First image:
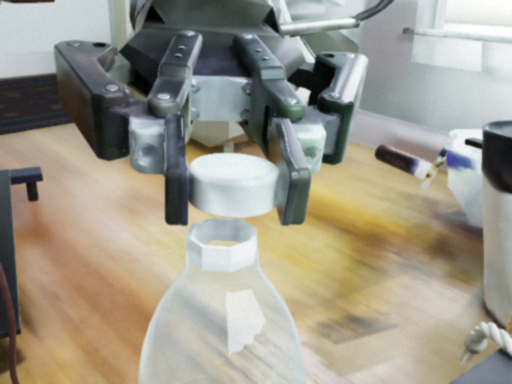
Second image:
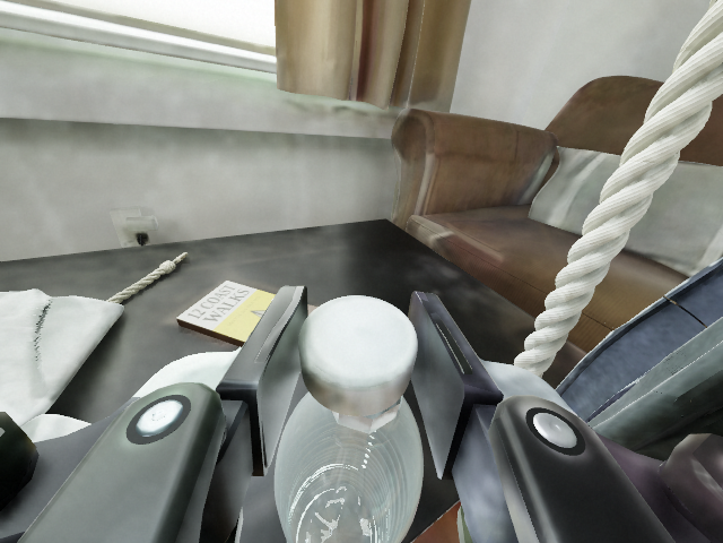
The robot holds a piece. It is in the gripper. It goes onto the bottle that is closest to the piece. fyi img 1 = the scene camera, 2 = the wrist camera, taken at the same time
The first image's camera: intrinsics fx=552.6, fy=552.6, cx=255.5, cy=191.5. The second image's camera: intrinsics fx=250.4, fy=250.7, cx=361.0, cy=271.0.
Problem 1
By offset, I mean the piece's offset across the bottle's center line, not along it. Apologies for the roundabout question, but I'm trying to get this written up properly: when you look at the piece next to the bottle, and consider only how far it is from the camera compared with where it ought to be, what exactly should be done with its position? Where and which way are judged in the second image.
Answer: Move it farther from the camera
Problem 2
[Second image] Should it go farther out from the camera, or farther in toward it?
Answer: Farther out from the camera, 2.8 mm.
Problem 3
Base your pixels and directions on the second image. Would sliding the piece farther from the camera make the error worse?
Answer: No
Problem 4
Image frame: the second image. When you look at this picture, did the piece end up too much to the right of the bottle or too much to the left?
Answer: left
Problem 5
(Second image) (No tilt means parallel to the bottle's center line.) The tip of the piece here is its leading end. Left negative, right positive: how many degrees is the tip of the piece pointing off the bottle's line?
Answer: 3°
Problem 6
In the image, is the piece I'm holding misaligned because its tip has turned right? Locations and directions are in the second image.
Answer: Yes
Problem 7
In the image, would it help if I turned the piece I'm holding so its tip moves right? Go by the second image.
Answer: No
